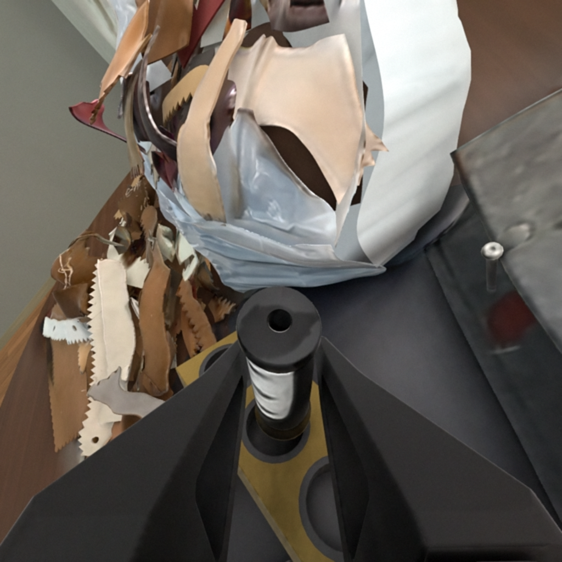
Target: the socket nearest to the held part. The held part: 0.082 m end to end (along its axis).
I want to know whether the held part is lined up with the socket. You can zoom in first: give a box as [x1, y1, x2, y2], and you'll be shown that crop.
[140, 250, 400, 510]
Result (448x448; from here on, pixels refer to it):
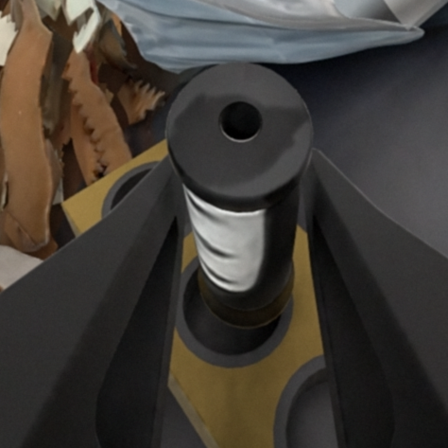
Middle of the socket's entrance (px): (232, 297)
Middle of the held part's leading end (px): (246, 275)
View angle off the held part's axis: 17°
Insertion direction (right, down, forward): [0.01, 0.77, 0.64]
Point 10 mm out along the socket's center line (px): (232, 283)
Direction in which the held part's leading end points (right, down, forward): [0.02, 0.67, 0.74]
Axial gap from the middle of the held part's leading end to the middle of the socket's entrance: 11 mm
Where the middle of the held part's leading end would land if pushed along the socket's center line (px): (246, 292)
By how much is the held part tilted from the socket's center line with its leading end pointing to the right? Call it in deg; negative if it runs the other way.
0
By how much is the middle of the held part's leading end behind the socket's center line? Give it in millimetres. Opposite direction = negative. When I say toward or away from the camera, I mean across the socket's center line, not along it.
1
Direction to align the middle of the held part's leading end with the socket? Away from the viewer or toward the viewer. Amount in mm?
Toward, 1 mm
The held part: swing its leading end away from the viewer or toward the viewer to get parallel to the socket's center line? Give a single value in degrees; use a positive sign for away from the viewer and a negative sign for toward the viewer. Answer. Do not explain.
-8
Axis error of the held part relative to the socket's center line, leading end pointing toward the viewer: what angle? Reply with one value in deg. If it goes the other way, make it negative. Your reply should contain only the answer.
-8
